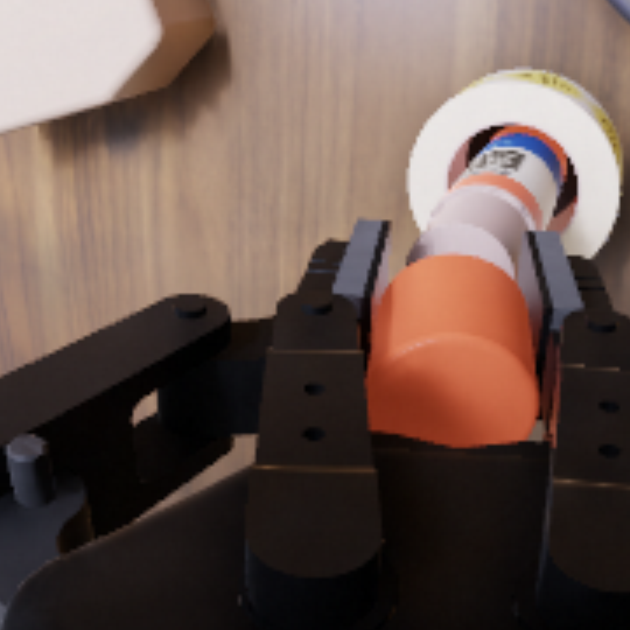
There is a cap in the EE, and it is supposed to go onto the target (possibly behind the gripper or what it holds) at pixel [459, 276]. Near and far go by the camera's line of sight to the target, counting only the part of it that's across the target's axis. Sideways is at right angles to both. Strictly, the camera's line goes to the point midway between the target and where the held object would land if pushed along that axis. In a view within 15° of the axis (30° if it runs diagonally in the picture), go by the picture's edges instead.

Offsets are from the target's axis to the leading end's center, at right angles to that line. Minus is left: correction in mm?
-3.3 mm
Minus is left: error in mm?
3.3 mm
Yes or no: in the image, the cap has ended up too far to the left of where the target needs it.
No
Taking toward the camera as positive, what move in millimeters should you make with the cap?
-4.7 mm
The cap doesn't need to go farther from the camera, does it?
Yes, it does.
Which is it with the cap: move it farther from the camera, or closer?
Move it farther from the camera, 4.7 mm.
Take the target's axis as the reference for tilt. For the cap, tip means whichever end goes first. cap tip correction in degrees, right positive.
13.1
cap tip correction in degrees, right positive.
13.1
